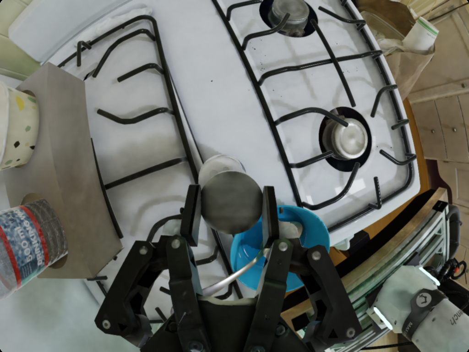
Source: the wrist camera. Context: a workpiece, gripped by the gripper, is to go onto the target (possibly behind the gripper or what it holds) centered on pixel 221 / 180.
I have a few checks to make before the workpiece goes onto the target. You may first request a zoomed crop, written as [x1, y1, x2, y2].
[170, 130, 310, 270]
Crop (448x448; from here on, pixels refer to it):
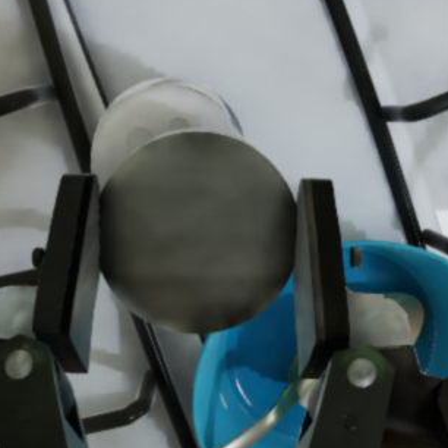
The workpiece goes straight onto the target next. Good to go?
Not yet. Shift the workpiece 8 mm left and 13 mm up in the image. Then push it straight on.
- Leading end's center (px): [196, 223]
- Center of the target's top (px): [165, 162]
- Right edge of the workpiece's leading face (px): [292, 223]
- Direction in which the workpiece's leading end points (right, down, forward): [-0.01, -0.09, 1.00]
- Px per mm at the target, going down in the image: 3.9
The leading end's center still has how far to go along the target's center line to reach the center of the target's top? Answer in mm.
Hard to tell from nearly end-on: roughly 11 to 28 mm. A look from the side would settle it.
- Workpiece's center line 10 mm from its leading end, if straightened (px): [196, 234]
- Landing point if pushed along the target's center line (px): [197, 211]
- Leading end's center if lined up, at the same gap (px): [162, 170]
